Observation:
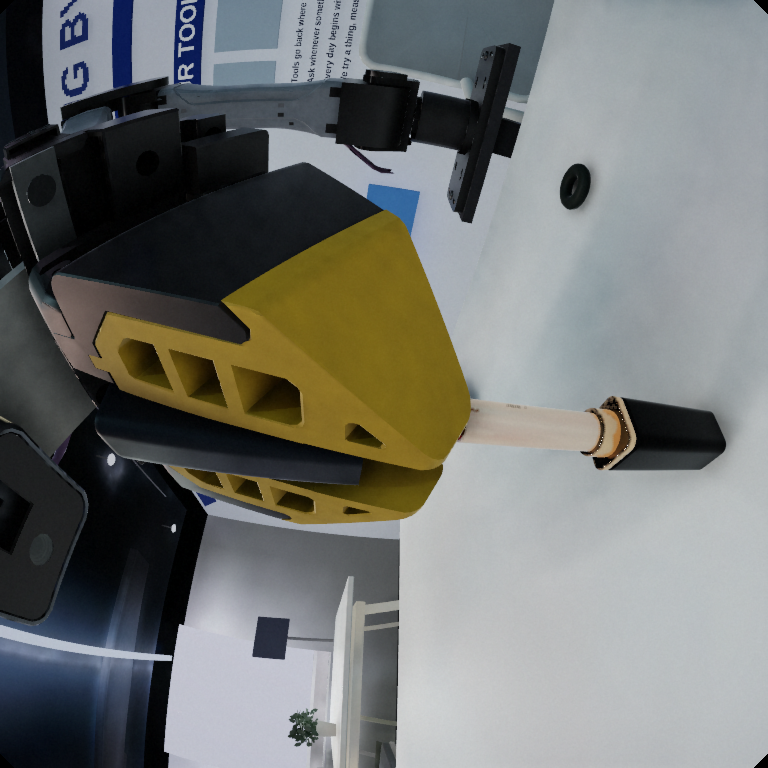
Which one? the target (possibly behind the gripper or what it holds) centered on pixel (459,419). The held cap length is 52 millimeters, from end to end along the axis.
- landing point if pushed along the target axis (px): [460, 448]
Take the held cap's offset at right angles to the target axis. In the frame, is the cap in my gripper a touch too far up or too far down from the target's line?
down
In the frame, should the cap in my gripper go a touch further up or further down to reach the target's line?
up
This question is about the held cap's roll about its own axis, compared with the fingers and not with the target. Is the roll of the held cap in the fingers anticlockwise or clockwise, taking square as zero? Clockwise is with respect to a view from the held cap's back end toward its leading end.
clockwise
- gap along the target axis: 19.4 mm
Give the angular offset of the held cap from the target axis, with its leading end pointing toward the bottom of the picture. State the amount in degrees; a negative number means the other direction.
-2.6
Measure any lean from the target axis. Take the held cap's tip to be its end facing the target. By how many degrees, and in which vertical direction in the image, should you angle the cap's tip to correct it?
2.6° down
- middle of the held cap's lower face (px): [361, 439]
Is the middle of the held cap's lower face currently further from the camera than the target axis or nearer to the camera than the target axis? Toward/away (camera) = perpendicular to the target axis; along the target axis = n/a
nearer
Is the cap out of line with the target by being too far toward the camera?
Yes
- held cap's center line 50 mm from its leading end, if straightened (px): [127, 405]
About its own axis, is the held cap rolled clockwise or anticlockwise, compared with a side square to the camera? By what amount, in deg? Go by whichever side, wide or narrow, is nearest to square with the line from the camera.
anticlockwise, 28.2 degrees
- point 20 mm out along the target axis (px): [361, 409]
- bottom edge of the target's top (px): [457, 442]
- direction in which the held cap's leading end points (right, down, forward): [0.99, 0.08, 0.11]
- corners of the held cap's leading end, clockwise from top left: [365, 384], [363, 458], [357, 489], [359, 425]
